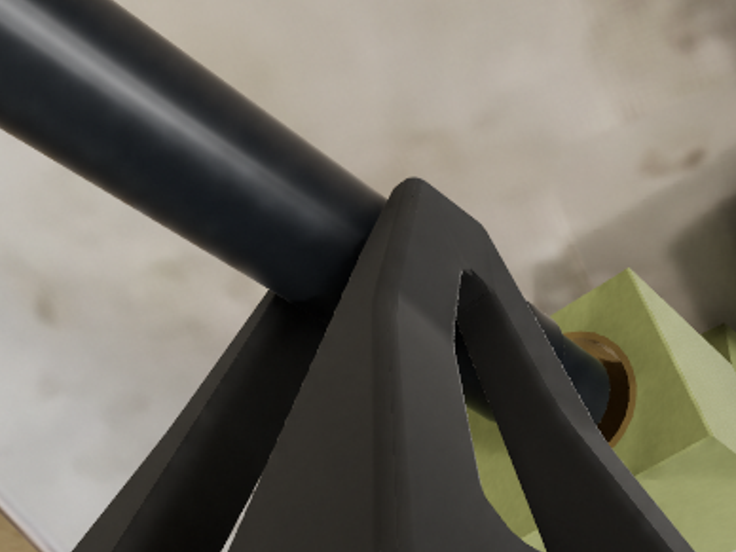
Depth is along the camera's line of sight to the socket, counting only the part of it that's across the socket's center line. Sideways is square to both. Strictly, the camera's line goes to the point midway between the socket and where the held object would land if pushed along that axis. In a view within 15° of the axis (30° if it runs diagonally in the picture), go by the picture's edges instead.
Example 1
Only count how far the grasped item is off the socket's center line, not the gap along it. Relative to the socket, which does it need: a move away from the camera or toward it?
away
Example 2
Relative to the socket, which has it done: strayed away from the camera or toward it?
toward
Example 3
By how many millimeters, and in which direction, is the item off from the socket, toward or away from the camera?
4.3 mm toward the camera
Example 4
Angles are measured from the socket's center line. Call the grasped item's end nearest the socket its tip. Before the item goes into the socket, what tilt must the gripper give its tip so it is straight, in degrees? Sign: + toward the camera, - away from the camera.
-12.4°
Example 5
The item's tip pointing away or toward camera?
toward
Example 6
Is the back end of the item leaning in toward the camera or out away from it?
away
